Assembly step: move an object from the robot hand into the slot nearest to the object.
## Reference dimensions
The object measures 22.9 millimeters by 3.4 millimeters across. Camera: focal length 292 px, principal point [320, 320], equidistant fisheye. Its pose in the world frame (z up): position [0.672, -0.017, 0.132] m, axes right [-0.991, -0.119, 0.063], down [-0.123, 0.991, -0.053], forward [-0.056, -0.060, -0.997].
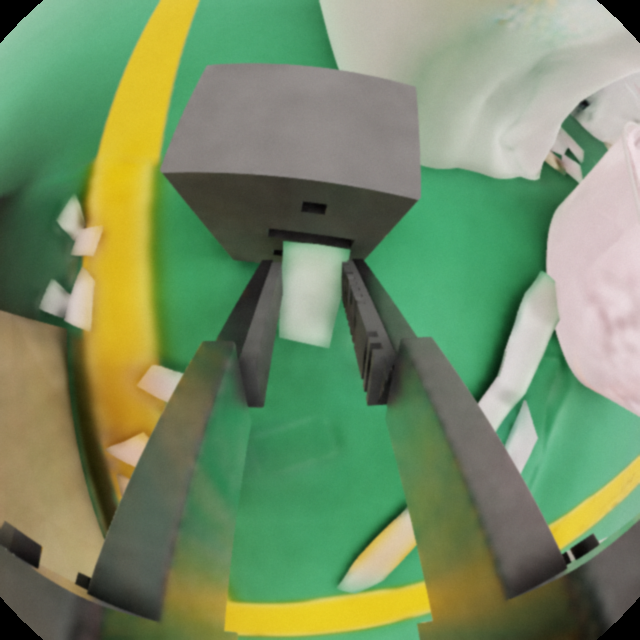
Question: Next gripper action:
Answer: Swing the object's back end 12° closer to the camera, pivoting on its leading end. Roll it 7° clockwise, as seen from its back end. Shift the object 2.7 mm left and 4.8 mm closer to the camera. Then slide it straight in.

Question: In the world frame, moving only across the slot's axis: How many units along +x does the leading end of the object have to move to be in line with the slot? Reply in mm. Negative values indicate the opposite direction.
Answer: 2.7

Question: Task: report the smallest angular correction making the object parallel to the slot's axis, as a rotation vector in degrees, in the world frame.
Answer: [12, 0, 1]

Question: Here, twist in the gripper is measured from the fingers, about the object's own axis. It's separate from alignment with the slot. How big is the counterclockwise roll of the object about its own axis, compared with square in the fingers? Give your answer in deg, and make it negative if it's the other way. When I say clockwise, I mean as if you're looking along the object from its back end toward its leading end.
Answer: 7
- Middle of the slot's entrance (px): [309, 237]
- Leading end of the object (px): [317, 244]
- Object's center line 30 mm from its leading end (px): [304, 330]
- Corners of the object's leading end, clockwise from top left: [283, 240], [350, 248], [350, 249], [285, 241]
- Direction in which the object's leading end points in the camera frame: [0.14, -0.98, -0.15]
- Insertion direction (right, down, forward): [0.12, -0.99, 0.06]
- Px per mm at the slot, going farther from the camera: 1.0

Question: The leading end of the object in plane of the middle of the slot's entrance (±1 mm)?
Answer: Yes
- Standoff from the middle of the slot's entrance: 0.4 mm
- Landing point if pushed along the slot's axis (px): [317, 243]
